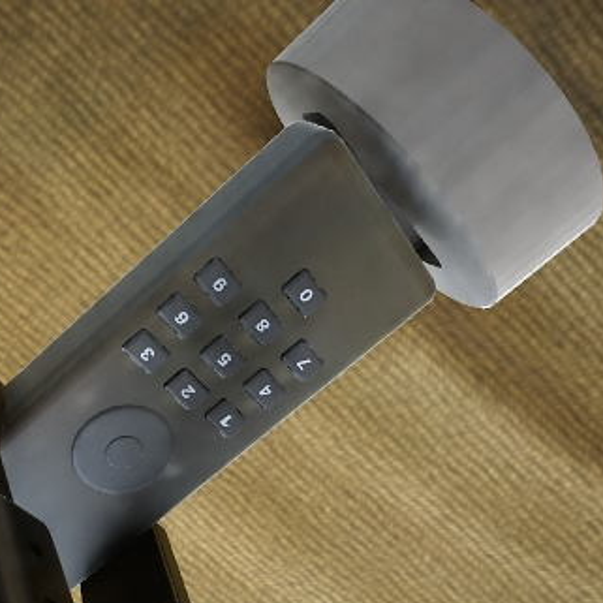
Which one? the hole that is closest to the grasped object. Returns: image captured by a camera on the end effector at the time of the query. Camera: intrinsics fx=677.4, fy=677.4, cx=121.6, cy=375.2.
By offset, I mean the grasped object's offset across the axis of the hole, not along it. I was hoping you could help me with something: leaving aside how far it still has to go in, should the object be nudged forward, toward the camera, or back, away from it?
back

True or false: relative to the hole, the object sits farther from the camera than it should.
False

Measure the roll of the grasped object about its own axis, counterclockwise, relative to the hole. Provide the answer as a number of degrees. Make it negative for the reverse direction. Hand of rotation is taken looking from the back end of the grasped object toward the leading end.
-12.7

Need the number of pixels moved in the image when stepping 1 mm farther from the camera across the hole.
1.0

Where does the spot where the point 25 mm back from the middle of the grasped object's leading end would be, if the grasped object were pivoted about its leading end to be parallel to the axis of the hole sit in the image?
[276, 291]

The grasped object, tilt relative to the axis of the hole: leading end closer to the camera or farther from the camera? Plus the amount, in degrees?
0.1° farther

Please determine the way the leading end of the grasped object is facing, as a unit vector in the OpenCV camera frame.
[0.74, -0.65, -0.21]

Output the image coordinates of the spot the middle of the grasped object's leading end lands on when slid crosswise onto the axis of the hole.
[348, 212]

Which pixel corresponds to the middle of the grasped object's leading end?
[376, 204]

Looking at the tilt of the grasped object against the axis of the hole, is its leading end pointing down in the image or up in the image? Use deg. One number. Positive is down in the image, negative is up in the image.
0.8

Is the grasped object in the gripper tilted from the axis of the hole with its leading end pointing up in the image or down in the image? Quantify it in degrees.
0.8° down

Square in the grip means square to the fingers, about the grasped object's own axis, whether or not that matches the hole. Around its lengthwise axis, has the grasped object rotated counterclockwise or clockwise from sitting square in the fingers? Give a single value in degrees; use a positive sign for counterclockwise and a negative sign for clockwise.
-12.1

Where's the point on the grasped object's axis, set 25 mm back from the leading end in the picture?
[275, 290]

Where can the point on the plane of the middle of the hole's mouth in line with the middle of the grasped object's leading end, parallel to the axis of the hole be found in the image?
[404, 179]

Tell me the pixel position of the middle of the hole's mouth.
[371, 191]

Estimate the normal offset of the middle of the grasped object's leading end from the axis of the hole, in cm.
2.6
